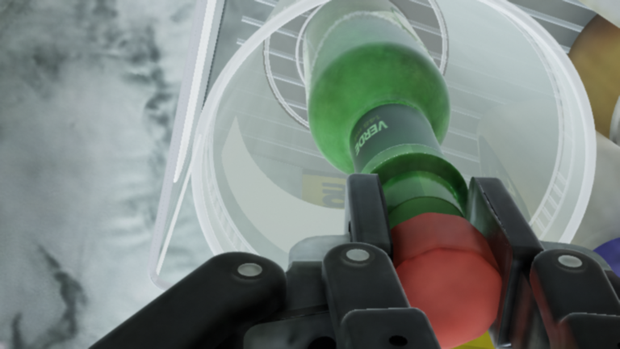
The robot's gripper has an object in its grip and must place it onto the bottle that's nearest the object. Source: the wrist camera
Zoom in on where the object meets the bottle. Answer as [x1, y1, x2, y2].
[290, 70, 530, 310]
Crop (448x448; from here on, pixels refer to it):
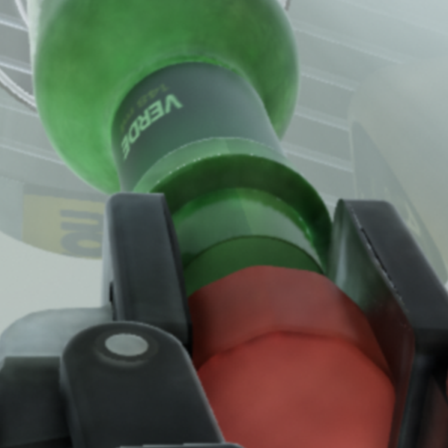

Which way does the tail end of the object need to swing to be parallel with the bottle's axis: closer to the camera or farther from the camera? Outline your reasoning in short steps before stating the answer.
If it were straight, the object would be seen about 33° from end-on
It's seen about 32° from end-on
Its tail end leans 33 - 32 = 1° closer to the camera, so its leading end points farther from the camera
Final answer: Farther

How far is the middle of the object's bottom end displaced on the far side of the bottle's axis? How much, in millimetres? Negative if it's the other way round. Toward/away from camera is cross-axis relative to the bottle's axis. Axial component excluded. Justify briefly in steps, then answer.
Leading end at (264, 358), bottle at (248, 310)
Gap along the axis ≈ 14.2 mm
Pushed straight on, it lands at (244, 296)
Its miss has a component of 14.8 px closer to the camera
Scale that way ≈ 7.14 px/mm
Offset = 14.8 / 7.14 = 2.1 mm
Final answer: -2.1

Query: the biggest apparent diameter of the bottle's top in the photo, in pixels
168

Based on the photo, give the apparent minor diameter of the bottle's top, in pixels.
143

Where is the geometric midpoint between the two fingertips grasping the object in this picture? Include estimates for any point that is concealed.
(240, 264)

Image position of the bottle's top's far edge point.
(270, 378)

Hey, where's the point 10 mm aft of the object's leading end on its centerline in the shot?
(279, 406)

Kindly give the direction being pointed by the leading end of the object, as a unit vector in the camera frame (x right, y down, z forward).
[-0.01, -0.40, 0.92]

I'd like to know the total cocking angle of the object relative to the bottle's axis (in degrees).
2
